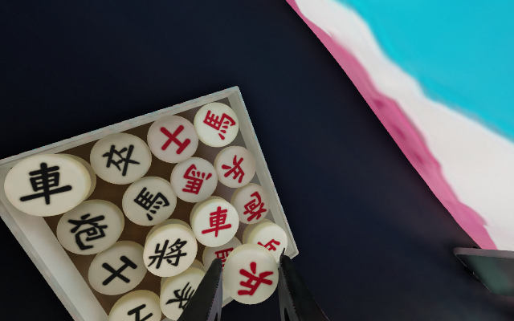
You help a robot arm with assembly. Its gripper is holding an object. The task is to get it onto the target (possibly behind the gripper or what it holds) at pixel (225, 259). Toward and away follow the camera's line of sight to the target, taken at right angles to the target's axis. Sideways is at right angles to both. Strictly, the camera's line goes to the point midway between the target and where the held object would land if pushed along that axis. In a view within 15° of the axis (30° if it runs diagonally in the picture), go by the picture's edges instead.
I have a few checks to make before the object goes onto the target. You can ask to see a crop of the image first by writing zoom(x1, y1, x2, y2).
zoom(150, 161, 310, 321)
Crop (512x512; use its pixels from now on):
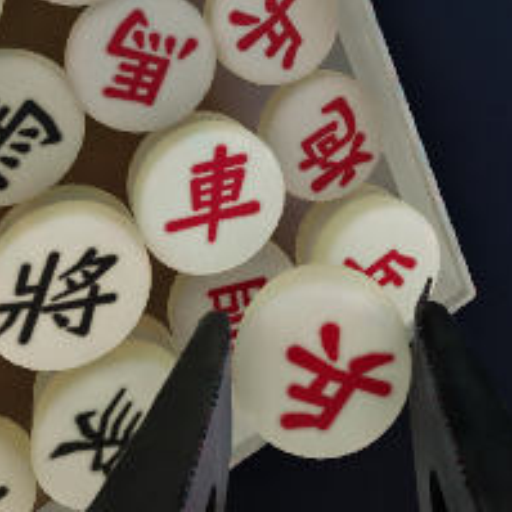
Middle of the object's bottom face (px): (322, 341)
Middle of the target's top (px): (242, 315)
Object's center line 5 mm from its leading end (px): (321, 359)
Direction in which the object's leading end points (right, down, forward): [-0.02, -0.04, 1.00]
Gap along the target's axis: 29.4 mm
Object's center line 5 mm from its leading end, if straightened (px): (334, 359)
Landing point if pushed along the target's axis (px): (267, 261)
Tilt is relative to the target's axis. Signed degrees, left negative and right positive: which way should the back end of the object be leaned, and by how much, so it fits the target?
+19°
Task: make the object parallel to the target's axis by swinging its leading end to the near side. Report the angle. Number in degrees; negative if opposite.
13
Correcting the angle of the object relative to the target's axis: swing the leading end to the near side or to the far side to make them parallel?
Near side
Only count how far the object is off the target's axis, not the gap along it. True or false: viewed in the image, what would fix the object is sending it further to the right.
False
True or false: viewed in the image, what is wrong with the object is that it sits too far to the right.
True
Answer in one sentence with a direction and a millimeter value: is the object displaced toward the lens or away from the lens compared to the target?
It is displaced 6.5 mm toward the lens.
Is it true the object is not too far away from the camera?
Yes
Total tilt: 22°
